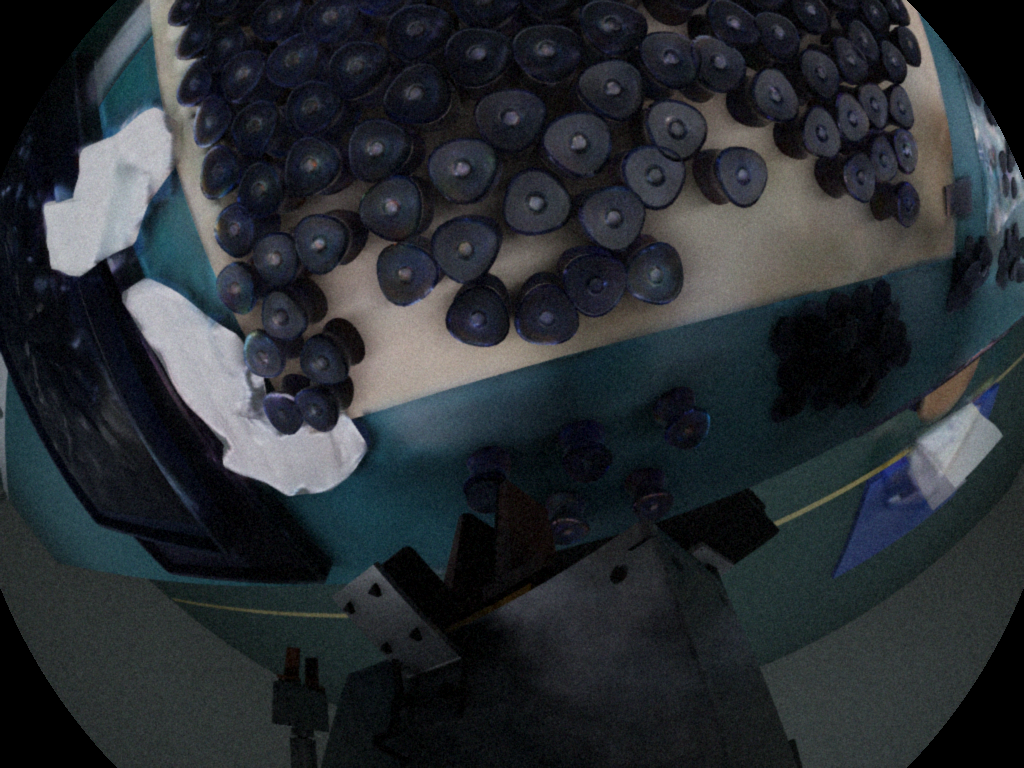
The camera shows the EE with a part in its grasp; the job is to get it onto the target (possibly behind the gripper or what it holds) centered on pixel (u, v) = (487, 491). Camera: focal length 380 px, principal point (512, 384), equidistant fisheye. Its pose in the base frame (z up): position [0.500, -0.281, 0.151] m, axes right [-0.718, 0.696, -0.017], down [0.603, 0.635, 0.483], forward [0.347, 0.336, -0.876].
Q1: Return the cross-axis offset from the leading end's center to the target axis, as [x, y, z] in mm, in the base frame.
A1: [0.4, 0.2, 0.0]
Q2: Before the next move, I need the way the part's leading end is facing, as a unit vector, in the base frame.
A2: [0.09, 0.07, -0.99]
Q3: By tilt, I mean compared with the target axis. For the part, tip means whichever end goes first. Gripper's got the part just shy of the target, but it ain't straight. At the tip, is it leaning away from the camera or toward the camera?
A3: Away
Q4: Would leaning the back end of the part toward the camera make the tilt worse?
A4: Yes
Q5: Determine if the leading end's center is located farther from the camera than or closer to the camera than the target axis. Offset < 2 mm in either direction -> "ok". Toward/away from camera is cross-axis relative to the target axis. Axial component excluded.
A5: ok
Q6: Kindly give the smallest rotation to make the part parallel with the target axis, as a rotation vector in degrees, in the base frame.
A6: [-4, 5, 0]
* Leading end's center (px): (487, 497)
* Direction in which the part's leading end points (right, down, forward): [0.01, -0.38, 0.92]
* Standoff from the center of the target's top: 4.7 mm
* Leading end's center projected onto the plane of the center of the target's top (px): (487, 490)
